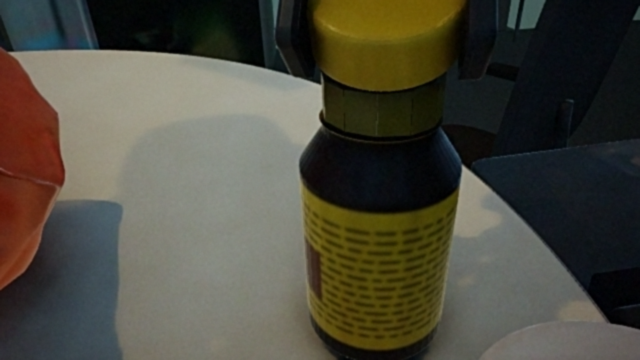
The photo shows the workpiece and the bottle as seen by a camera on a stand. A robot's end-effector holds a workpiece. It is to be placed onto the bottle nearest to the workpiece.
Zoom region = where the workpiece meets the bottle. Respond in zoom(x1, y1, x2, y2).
zoom(280, 0, 530, 250)
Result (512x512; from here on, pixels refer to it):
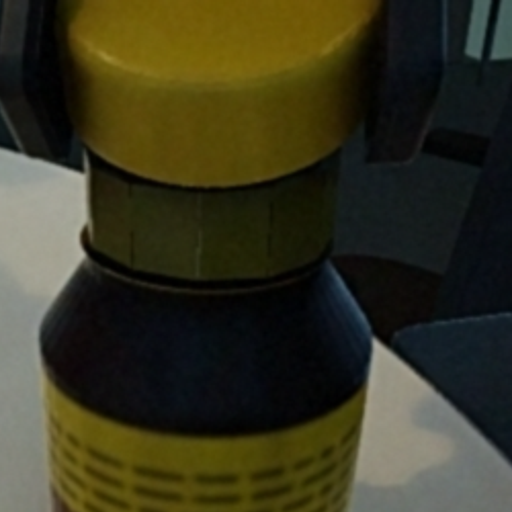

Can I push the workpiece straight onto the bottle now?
Not yet. Tilt the workpiece's tail end 2.2 degrees to the right and 22.9 degrees further from the camera, pivoting on its lower end. Then slide it straight on.
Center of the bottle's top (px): [209, 145]
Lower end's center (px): [216, 87]
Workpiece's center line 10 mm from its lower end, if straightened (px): [219, 10]
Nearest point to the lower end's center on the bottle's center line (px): [211, 86]
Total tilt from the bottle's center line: 23.0 degrees
